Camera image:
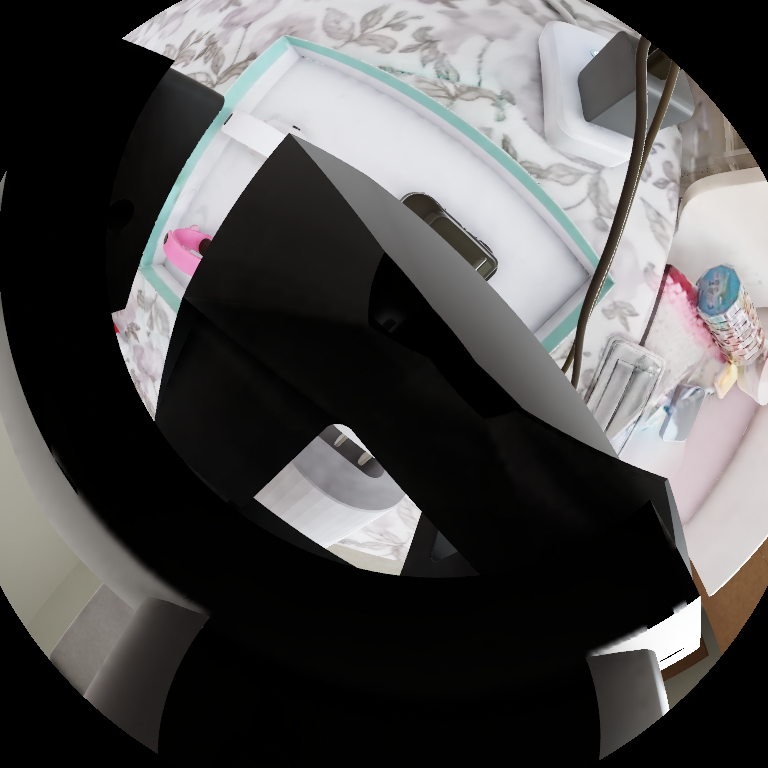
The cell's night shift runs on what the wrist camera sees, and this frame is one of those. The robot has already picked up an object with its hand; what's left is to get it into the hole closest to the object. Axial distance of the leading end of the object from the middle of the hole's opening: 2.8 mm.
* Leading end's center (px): (347, 453)
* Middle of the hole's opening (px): (349, 434)
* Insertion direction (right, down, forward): [-0.65, 0.65, 0.40]
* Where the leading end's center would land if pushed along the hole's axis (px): (343, 457)
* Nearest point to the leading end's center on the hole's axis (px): (353, 431)

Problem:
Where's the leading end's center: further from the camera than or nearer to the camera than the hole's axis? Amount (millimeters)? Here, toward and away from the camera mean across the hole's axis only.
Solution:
Nearer, 15 mm

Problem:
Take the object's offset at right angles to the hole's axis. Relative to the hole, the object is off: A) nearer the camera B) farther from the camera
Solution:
A

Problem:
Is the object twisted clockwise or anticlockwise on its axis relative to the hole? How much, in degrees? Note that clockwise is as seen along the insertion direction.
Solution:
Anticlockwise, 2°

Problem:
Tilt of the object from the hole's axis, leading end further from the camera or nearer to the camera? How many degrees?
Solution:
Nearer, 1°
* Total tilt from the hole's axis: 1°
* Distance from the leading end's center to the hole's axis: 16 mm
